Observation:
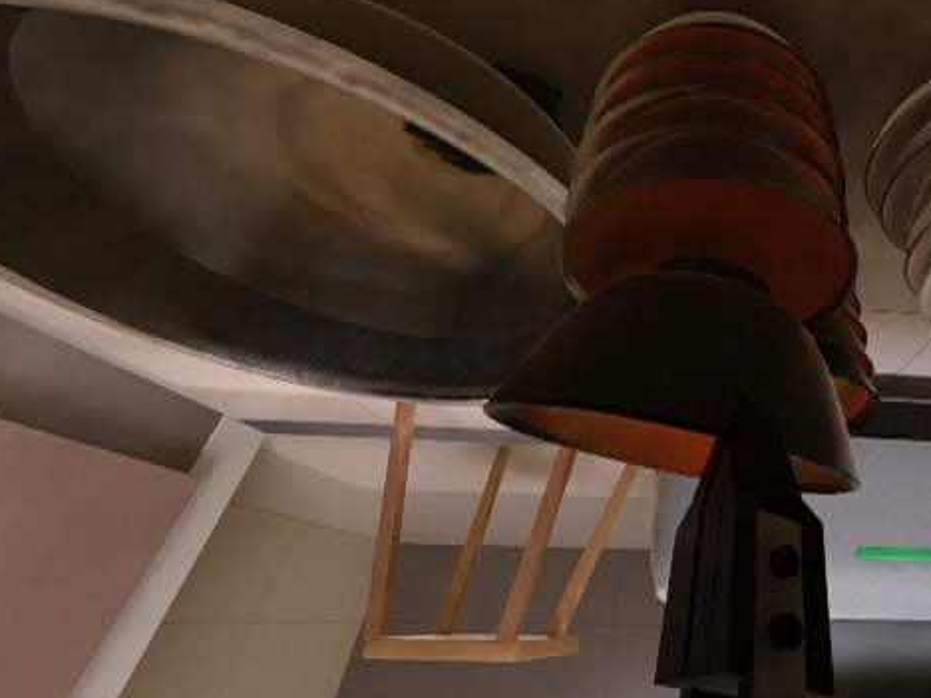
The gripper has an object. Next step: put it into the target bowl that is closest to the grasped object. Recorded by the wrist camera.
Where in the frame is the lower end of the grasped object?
x=711, y=289

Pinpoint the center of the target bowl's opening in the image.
x=708, y=281

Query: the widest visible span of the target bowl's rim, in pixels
287 px

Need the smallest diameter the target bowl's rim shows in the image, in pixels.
168 px

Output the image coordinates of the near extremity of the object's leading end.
x=711, y=257

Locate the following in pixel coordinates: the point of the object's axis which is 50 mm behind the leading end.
x=683, y=412

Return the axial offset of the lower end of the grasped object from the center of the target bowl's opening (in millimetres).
8 mm

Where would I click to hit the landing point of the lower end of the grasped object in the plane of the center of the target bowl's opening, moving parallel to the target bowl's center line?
x=712, y=274

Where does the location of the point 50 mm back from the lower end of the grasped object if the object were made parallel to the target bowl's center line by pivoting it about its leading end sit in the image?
x=708, y=410

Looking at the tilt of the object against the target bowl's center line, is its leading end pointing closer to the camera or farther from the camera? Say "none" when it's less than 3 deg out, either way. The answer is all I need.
closer

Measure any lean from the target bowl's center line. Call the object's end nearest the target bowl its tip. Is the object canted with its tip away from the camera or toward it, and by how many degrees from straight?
Tip toward the camera, 6°

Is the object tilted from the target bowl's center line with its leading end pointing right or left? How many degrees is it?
right, 10 deg

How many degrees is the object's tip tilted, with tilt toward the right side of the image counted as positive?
10°

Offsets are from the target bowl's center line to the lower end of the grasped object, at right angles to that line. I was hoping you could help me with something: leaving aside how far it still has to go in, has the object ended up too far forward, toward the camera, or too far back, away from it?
forward
